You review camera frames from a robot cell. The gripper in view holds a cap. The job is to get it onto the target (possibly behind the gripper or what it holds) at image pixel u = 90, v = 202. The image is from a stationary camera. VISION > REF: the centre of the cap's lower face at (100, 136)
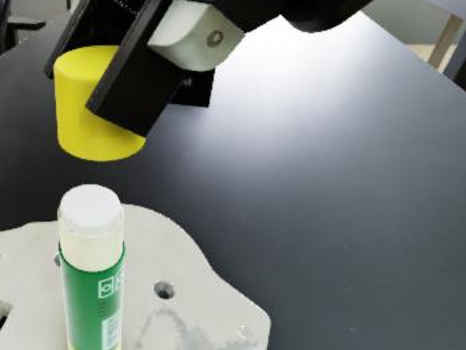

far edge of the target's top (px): (90, 183)
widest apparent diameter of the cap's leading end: 87 px
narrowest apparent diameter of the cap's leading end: 45 px
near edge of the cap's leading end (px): (102, 161)
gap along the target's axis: 31 mm
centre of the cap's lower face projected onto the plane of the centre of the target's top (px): (101, 199)
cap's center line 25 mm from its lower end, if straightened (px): (100, 71)
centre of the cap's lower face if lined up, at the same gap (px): (88, 139)

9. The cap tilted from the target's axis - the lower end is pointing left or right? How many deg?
0°

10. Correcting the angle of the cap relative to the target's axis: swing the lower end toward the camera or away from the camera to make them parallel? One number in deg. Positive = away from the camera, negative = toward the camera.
0

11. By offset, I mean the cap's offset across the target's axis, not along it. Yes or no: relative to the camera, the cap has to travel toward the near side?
Yes

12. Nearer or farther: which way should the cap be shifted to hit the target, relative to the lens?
Nearer
